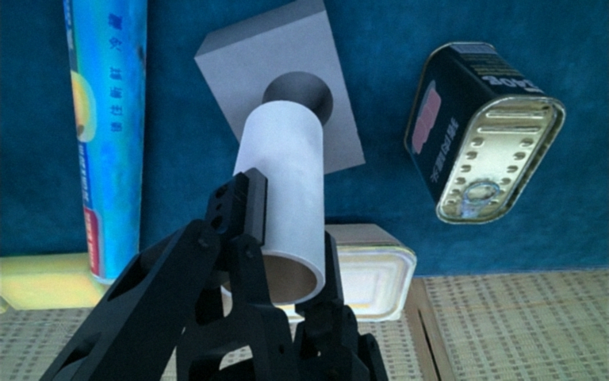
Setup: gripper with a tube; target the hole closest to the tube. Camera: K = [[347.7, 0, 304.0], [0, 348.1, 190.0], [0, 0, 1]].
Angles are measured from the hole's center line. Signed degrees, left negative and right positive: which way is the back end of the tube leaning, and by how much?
-3.3°

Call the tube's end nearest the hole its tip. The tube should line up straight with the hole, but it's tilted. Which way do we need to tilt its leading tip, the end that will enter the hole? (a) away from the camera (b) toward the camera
a

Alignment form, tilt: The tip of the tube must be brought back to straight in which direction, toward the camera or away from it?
The tip must be brought back 6.5° away from the camera.

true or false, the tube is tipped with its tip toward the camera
true

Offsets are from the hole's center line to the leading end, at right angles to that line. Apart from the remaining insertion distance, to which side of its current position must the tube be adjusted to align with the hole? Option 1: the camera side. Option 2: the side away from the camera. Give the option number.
1

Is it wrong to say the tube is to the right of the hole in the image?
Yes
